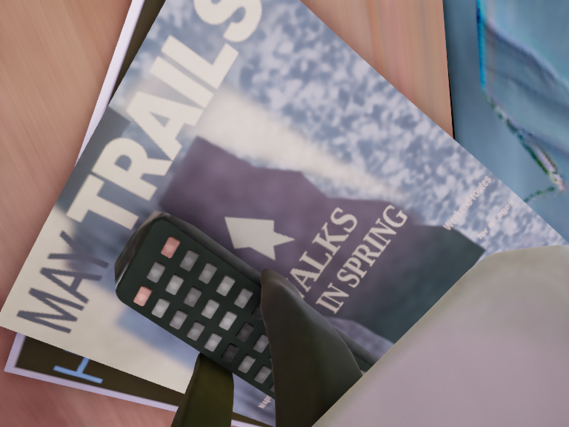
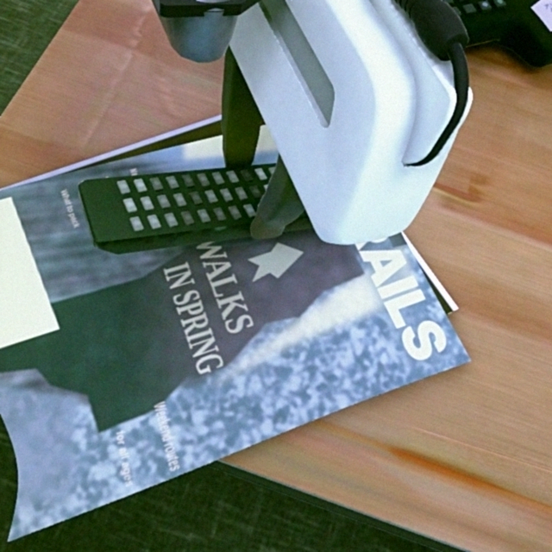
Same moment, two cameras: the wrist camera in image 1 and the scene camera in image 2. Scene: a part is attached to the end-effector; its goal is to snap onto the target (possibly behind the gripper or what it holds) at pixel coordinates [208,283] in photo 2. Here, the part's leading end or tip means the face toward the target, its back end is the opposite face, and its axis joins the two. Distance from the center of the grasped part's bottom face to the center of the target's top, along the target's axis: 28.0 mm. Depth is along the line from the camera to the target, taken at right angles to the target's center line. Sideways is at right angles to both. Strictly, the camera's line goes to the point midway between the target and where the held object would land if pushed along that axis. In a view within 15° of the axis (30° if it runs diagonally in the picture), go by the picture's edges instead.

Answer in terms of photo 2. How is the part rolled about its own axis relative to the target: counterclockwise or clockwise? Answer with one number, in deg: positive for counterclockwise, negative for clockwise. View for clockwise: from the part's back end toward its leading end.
-2

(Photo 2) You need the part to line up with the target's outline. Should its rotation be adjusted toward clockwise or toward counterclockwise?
It should be adjusted toward counterclockwise.

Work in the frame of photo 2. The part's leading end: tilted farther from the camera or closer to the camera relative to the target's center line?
closer

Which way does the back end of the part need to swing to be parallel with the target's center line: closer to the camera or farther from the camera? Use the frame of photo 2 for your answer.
closer

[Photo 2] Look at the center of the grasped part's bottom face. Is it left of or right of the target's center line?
right

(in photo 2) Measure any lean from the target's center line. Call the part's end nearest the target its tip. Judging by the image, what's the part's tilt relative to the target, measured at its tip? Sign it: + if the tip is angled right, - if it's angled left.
-10°

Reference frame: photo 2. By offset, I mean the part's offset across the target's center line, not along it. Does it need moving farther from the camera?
No.

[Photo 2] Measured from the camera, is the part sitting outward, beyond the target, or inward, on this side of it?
Outward
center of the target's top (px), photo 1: (323, 272)
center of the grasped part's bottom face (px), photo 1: (277, 329)
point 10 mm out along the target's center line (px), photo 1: (329, 280)
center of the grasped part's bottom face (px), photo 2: (222, 214)
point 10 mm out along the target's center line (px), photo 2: (208, 277)
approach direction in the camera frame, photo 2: [-0.11, 0.37, 0.92]
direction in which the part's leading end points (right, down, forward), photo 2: [-0.28, 0.52, 0.81]
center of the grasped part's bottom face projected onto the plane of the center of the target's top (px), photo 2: (221, 234)
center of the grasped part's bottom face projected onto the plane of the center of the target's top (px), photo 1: (267, 300)
